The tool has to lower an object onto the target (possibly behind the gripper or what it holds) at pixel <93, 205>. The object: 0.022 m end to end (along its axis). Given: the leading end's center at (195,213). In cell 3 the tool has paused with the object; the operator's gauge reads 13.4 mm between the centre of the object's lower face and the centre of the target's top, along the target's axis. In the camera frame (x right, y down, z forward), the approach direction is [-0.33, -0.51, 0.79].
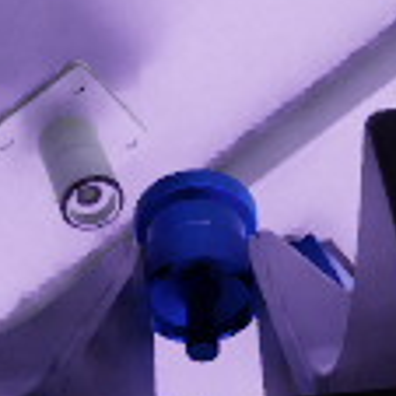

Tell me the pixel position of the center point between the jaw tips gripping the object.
(192,266)
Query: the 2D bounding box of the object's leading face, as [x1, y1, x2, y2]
[133, 166, 256, 258]
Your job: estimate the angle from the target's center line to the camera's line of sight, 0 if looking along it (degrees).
38.3°
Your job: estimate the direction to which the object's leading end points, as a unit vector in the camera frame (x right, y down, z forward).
[-0.07, -0.60, 0.80]
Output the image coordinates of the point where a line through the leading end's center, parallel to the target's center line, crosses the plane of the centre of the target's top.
(164,152)
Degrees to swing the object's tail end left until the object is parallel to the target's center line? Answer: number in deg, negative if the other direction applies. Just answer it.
-15.5
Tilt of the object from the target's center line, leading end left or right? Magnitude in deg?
right, 15.5°
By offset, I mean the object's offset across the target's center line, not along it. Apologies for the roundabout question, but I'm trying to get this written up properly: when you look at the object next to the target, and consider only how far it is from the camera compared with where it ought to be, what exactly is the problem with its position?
It's too close to the camera
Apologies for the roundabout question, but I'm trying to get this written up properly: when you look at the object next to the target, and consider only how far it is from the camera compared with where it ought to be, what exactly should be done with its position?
Move it farther from the camera
